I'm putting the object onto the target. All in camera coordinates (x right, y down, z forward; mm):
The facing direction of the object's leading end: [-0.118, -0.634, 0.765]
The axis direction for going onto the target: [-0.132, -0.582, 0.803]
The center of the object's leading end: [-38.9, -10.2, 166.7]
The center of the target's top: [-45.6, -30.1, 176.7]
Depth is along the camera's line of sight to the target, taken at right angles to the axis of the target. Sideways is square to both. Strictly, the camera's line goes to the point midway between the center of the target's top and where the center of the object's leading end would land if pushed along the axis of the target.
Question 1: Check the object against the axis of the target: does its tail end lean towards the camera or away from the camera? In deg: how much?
away, 4°
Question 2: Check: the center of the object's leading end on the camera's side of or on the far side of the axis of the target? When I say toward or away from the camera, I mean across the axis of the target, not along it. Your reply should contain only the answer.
far side
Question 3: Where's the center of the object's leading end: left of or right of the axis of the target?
right
